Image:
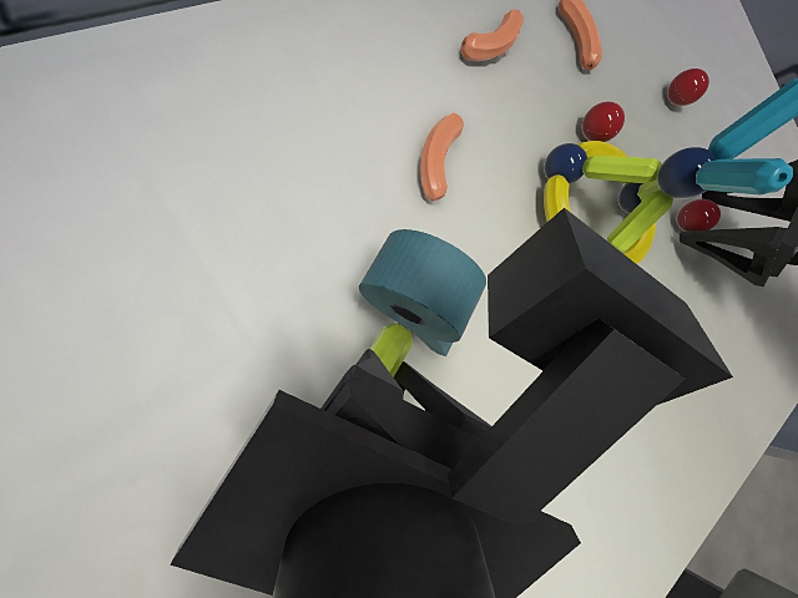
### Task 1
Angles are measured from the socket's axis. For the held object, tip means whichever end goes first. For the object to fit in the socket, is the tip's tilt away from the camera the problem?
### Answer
No
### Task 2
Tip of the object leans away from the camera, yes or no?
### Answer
No
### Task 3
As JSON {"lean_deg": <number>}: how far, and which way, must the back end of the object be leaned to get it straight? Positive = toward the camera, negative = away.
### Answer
{"lean_deg": 14}
